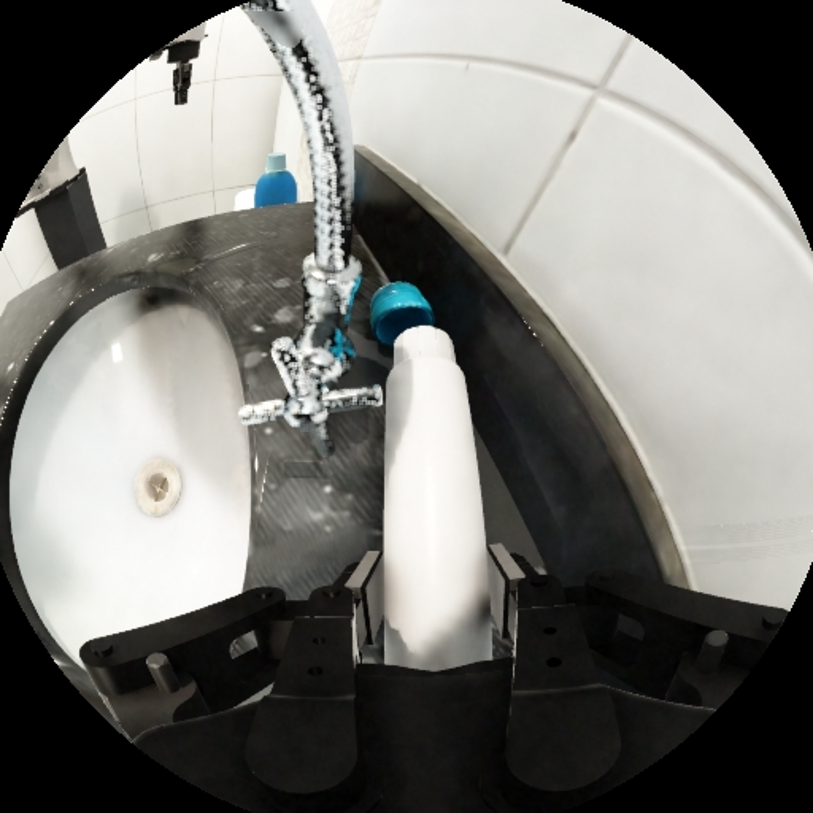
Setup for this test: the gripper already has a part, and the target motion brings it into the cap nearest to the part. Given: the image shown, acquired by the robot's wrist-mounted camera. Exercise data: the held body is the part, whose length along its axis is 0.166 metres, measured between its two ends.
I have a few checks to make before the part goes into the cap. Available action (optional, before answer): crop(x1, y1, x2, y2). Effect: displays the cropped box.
crop(260, 240, 650, 630)
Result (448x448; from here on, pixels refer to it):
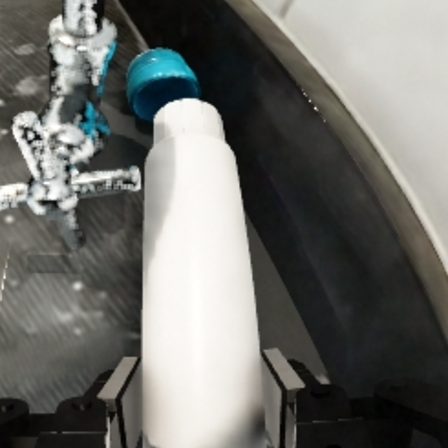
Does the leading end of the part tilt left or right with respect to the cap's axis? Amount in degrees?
11° right
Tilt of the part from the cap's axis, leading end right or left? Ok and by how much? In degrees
11° right
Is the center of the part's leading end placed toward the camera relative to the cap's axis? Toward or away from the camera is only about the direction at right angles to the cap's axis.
yes
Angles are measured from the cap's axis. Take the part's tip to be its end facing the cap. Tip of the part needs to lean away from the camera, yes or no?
No
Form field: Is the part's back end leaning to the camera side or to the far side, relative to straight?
The back end leans 9° to the camera side.
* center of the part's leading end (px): (187, 123)
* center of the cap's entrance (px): (166, 100)
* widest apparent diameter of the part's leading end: 68 px
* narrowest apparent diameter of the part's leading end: 47 px
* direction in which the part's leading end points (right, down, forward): [-0.02, -0.84, 0.55]
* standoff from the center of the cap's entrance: 21 mm
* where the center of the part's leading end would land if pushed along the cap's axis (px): (176, 93)
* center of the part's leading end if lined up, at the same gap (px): (176, 130)
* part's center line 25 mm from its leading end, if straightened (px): (202, 165)
